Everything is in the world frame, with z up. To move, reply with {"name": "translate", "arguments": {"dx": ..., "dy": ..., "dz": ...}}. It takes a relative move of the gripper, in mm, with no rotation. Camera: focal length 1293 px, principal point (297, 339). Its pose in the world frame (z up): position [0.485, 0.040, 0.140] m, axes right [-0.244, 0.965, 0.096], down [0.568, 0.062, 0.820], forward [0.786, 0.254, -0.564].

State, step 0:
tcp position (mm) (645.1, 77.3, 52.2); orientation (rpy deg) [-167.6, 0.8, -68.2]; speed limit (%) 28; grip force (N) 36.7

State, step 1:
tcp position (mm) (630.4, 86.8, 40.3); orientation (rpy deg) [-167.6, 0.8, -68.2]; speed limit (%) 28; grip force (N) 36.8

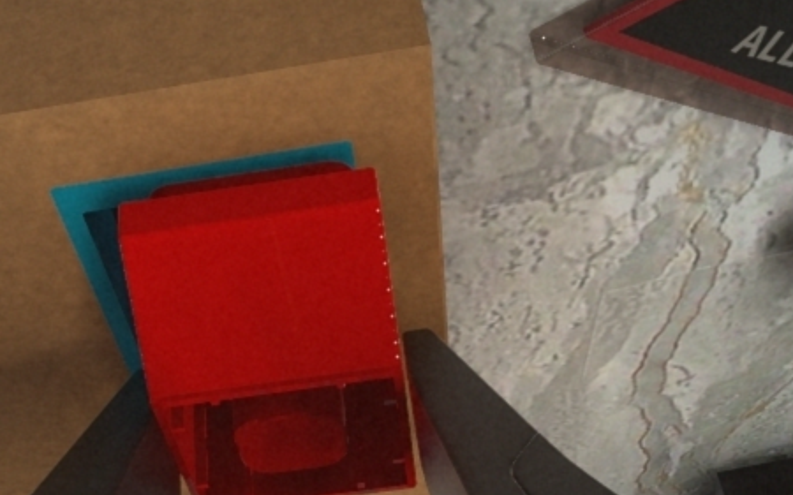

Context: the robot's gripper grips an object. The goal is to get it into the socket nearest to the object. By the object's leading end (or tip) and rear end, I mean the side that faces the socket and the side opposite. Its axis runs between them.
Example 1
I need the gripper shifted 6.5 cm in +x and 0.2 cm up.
{"name": "translate", "arguments": {"dx": 65.0, "dy": 0.0, "dz": 2.0}}
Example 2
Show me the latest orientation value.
[-167.6, 0.8, -68.2]
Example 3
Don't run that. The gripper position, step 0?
(645.1, 77.3, 52.2)
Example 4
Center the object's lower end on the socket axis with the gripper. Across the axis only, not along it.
{"name": "translate", "arguments": {"dx": 9.5, "dy": -2.7, "dz": 0.0}}
